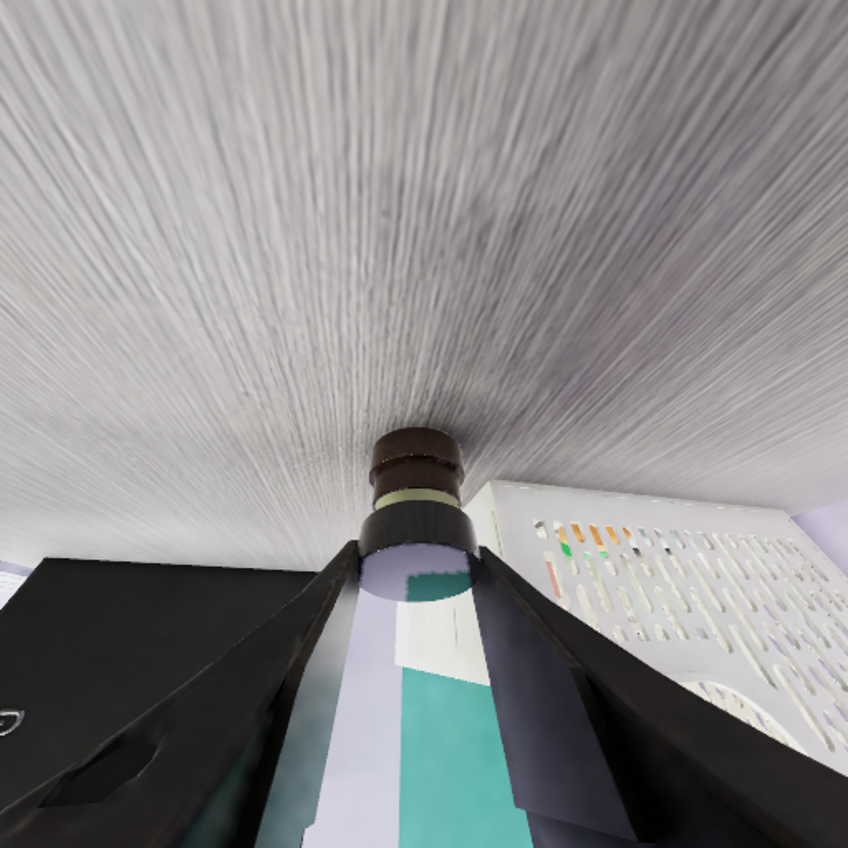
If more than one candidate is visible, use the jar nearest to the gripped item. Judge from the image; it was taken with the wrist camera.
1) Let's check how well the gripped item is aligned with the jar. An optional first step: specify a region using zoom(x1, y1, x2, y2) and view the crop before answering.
zoom(310, 430, 490, 610)
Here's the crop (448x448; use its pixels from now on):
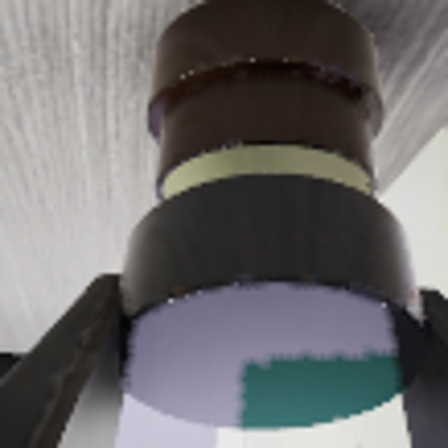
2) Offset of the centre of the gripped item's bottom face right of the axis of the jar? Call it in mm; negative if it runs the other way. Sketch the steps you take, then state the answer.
Leading end at x=268, y=261, jar at x=266, y=194
Gap along the axis ≈ 13.3 mm
Pushed straight on, it lands at x=267, y=181
Its miss has a component of 1.1 px right
Scale that way ≈ 5.67 px/mm
Offset = 1.1 / 5.67 = 0.2 mm
Final answer: 0.2
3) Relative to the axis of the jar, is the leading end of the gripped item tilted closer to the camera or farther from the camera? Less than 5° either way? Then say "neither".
Farther
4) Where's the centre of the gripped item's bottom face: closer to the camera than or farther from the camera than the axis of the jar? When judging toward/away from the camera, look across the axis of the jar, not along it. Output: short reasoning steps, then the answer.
Leading end at x=268, y=261, jar at x=266, y=194
Gap along the axis ≈ 13.3 mm
Pushed straight on, it lands at x=267, y=181
Its miss has a component of 12.8 px closer to the camera
Scale that way ≈ 2.37 px/mm
Offset = 12.8 / 2.37 = 5.4 mm
Final answer: Closer
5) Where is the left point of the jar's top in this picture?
x=154, y=196
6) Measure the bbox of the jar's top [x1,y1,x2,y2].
[153, 141, 377, 234]
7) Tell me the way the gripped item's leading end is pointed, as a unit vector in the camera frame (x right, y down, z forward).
[-0.03, -0.59, 0.80]
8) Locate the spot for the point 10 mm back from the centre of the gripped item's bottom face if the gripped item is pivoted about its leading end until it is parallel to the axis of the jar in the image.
x=269, y=331
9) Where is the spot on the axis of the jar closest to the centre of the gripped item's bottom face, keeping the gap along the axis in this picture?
x=267, y=272
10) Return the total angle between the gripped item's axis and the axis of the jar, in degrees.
13
